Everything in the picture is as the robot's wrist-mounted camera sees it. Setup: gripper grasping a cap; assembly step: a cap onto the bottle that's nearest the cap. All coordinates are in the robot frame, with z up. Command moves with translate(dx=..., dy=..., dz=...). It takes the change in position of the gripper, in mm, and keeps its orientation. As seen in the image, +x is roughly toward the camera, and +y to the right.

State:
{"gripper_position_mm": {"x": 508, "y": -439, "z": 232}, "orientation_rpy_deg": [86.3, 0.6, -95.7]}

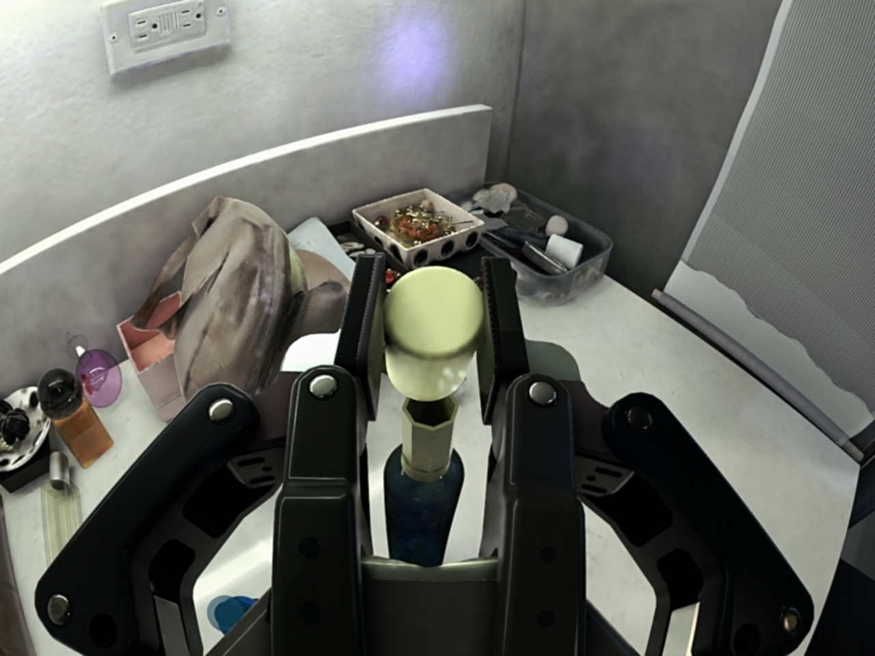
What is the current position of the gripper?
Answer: {"x": 508, "y": -439, "z": 232}
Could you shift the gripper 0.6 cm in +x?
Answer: translate(dx=6, dy=0, dz=0)
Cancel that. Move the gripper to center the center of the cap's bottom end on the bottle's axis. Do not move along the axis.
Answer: translate(dx=-4, dy=3, dz=0)
